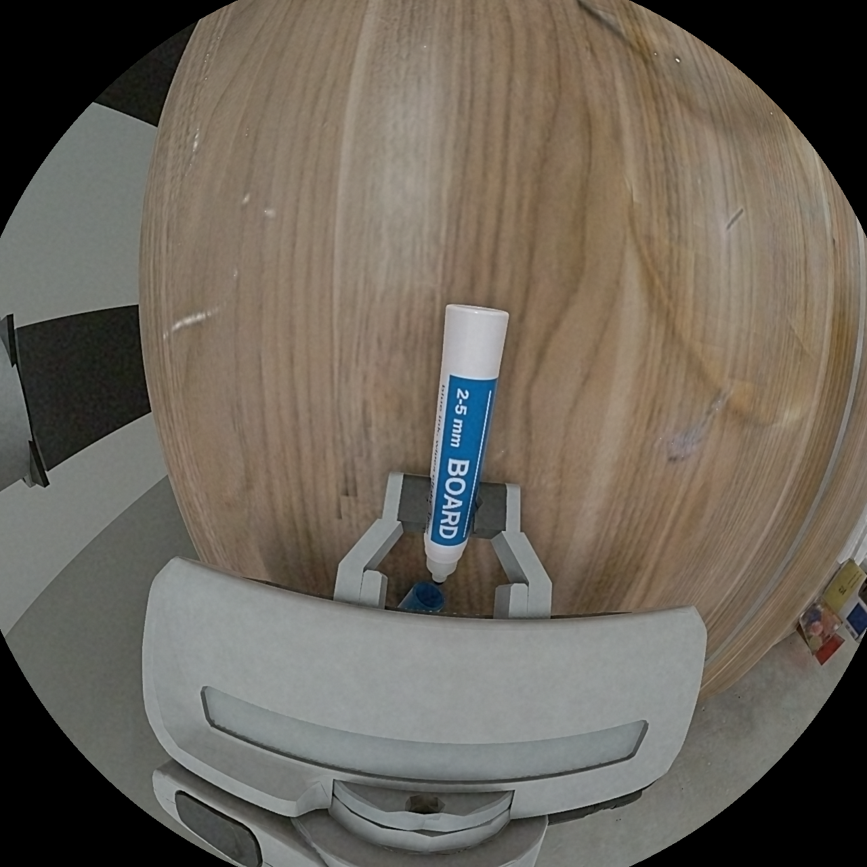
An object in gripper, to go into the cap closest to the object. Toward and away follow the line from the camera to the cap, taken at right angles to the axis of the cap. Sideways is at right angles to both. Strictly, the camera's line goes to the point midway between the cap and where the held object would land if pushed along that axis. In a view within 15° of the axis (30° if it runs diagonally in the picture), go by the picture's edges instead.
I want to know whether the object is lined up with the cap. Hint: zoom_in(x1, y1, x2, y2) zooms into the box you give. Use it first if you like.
zoom_in(380, 540, 490, 650)
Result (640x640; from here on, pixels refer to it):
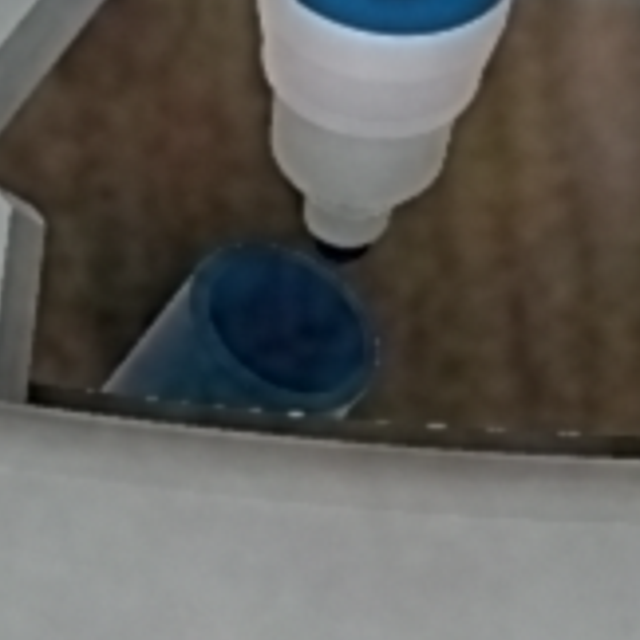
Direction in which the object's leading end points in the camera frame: [-0.09, 0.90, 0.43]
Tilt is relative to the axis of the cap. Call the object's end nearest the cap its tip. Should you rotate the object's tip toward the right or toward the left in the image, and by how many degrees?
Toward the left, 18°
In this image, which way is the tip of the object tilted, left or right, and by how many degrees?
Right, 18 degrees
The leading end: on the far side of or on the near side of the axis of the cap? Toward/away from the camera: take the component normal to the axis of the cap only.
Near side
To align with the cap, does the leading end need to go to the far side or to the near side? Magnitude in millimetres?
Far side, 1.9 mm
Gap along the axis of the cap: 10.6 mm
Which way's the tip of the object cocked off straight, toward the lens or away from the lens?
Away
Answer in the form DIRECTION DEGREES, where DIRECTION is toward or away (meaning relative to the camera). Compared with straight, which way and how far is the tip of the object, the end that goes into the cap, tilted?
away 14
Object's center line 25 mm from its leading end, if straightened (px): (500, 62)
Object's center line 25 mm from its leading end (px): (373, 50)
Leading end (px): (337, 263)
